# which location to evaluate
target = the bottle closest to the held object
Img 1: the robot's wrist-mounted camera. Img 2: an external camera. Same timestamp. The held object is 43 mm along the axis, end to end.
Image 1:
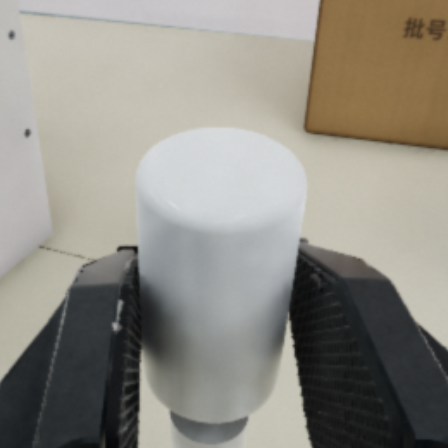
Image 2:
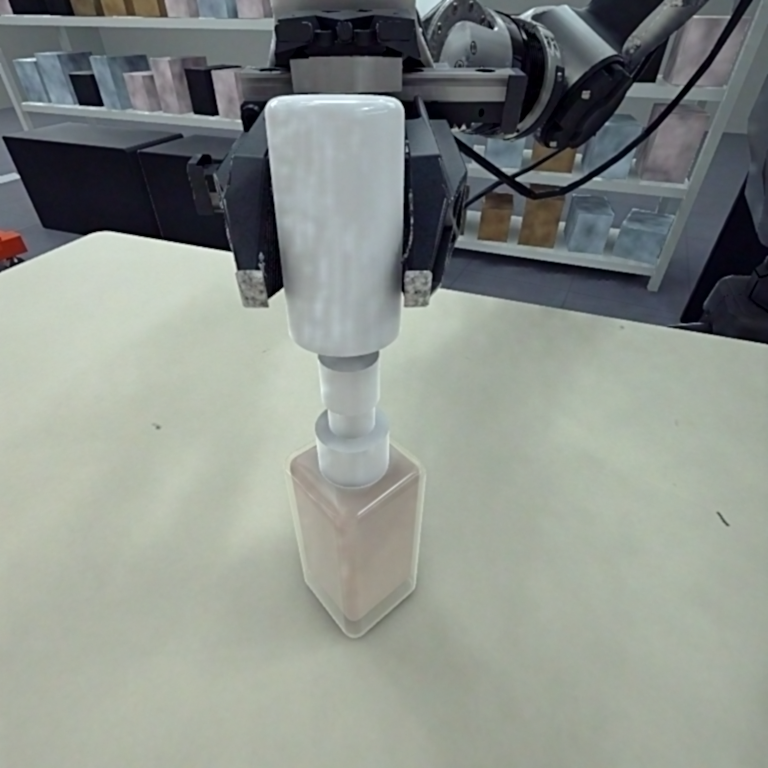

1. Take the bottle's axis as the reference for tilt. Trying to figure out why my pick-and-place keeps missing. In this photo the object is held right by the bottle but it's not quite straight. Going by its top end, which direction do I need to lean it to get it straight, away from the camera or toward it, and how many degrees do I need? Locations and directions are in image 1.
Away from the camera, 4°
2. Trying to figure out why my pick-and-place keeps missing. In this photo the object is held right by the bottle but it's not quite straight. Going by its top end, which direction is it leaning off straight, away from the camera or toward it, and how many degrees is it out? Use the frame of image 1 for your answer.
Toward the camera, 4°
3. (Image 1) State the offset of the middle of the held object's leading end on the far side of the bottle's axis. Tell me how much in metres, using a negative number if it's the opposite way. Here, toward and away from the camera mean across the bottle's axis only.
0.0031
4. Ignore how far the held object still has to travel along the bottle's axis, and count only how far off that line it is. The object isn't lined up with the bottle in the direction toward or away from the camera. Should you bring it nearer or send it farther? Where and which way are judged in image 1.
Nearer
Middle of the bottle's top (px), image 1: (209, 406)
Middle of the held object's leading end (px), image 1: (210, 363)
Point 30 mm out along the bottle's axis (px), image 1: (214, 280)
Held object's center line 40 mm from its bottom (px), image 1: (220, 180)
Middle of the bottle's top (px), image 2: (348, 350)
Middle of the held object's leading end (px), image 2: (345, 328)
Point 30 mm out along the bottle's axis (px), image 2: (342, 221)
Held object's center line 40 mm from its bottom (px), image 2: (335, 115)
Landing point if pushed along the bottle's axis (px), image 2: (347, 358)
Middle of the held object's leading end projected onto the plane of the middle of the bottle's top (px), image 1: (209, 392)
